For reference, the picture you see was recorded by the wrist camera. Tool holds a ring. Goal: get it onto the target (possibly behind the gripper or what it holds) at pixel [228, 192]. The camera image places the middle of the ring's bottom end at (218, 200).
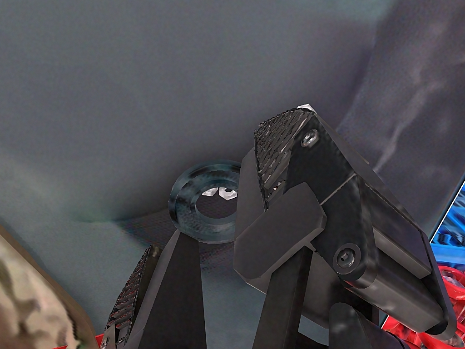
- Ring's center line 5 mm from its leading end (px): (219, 207)
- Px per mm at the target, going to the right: 2.0
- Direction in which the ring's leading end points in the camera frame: [-0.11, -0.54, 0.84]
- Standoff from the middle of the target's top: 4.7 mm
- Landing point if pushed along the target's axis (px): (218, 195)
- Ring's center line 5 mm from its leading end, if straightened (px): (217, 206)

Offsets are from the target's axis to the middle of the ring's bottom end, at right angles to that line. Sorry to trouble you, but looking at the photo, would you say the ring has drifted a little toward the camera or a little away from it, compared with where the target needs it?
away

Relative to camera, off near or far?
Far

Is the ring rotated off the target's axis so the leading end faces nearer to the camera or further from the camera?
Nearer

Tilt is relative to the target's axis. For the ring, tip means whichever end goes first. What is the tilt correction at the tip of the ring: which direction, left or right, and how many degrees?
Right, 7.2°

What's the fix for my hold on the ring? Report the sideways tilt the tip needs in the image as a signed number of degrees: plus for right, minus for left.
7.2°
